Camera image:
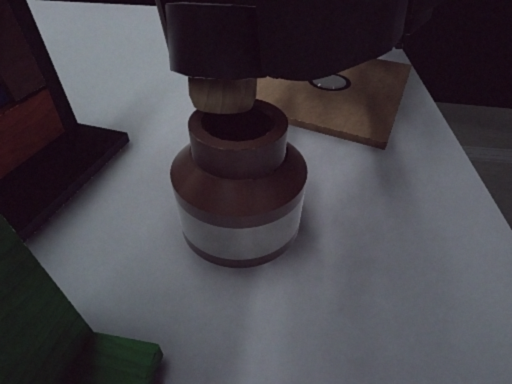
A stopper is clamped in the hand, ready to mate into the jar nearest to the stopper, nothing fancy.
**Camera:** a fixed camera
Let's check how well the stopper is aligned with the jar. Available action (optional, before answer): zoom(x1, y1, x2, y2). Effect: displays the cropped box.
zoom(120, 0, 320, 200)
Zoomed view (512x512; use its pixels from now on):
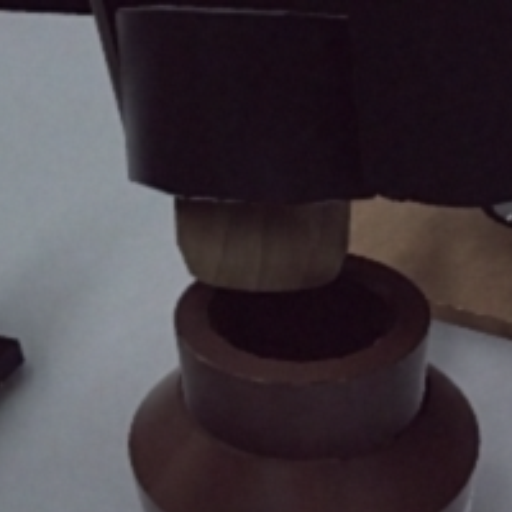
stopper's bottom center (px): (263, 273)
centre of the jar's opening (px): (303, 307)
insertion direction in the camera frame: [-0.02, 0.73, 0.69]
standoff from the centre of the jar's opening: 0.41 cm
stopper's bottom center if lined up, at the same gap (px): (302, 279)
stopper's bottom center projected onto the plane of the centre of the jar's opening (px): (265, 301)
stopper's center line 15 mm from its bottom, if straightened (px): (256, 157)
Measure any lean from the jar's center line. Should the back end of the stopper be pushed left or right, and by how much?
Left, 3°
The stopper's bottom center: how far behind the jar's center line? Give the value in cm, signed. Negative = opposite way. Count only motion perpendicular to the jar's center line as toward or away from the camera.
+0.18
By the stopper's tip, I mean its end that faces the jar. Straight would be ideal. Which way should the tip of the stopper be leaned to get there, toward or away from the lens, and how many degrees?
Away from the lens, 15°
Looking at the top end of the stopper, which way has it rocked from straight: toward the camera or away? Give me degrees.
Away from the camera, 15°
